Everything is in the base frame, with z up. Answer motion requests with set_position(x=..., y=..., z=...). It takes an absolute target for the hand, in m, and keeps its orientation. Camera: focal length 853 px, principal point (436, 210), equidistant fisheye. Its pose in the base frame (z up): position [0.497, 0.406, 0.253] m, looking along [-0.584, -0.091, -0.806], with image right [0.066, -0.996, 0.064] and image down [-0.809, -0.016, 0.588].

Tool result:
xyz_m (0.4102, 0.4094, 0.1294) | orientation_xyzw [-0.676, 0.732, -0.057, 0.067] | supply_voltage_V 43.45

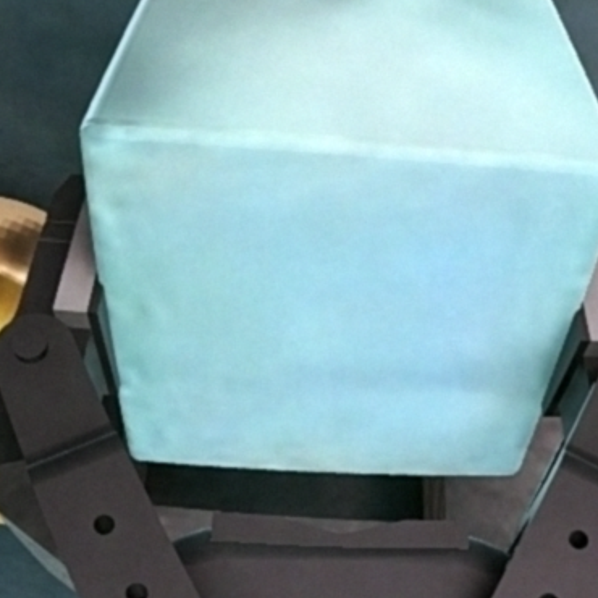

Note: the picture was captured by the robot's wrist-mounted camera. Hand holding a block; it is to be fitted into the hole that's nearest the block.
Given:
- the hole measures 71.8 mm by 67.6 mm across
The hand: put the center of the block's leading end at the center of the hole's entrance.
set_position(x=0.3888, y=0.4191, z=0.1206)
